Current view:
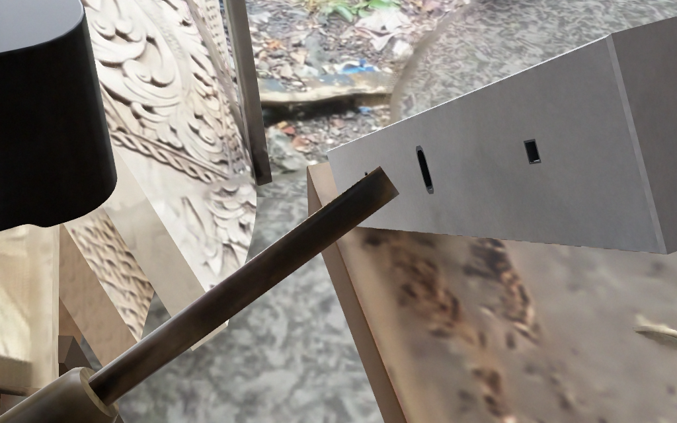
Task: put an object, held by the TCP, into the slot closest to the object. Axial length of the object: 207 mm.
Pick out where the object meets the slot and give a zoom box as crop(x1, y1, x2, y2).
crop(230, 80, 470, 320)
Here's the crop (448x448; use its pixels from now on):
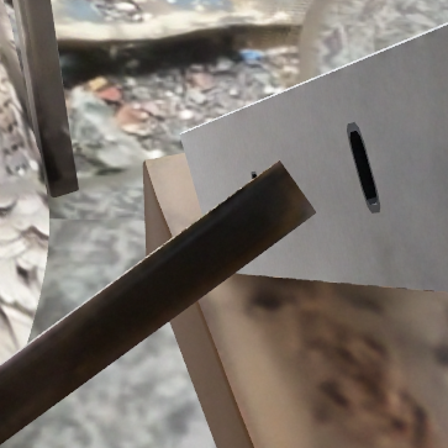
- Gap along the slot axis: 0.0098 m
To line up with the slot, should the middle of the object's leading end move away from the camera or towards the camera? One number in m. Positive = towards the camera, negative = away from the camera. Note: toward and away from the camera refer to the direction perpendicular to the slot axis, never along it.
0.0000
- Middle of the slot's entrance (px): [363, 167]
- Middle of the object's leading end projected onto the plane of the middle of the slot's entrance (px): [363, 167]
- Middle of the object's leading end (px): [298, 186]
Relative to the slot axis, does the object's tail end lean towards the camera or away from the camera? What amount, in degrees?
Away, 9°
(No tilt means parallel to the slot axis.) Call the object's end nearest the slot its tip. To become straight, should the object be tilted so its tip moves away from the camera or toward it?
It should be tilted so its tip moves away from the camera.
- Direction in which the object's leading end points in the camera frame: [0.81, -0.59, 0.05]
